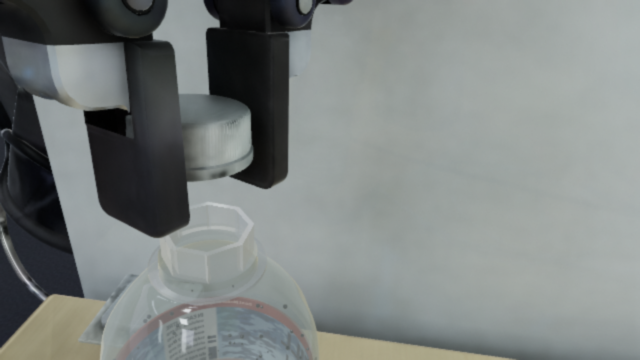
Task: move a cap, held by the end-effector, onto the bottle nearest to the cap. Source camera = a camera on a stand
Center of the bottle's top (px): [207, 226]
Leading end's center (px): [191, 157]
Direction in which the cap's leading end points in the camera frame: [-0.07, 0.91, 0.41]
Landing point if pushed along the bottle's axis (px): [196, 220]

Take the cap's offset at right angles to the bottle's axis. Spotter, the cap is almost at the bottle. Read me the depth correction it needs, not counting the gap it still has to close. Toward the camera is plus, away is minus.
+2.9 mm

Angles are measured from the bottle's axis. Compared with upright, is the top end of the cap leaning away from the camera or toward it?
away

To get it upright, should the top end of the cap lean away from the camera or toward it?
toward
